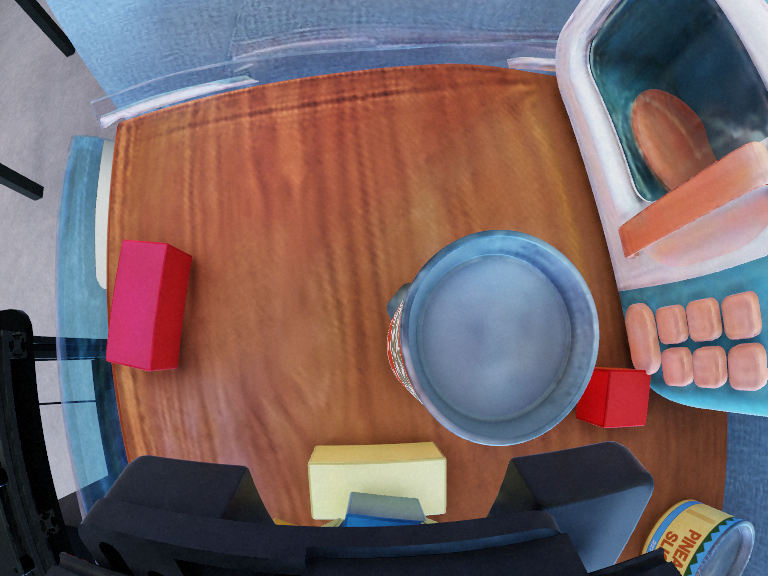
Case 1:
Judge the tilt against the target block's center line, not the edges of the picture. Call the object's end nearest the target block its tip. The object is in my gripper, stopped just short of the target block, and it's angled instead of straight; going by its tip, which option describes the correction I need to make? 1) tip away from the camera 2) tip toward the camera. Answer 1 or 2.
2

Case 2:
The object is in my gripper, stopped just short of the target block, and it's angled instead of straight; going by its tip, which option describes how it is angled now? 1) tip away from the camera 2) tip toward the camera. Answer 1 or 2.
1

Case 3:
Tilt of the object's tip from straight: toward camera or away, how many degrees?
Away, 4°

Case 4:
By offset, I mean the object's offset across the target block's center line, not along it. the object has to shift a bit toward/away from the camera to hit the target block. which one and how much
toward, 13.4 mm

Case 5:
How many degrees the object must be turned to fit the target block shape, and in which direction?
9° counterclockwise

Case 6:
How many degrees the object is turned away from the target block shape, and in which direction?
9° clockwise

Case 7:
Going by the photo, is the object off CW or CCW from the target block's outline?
It's off 9° CW.
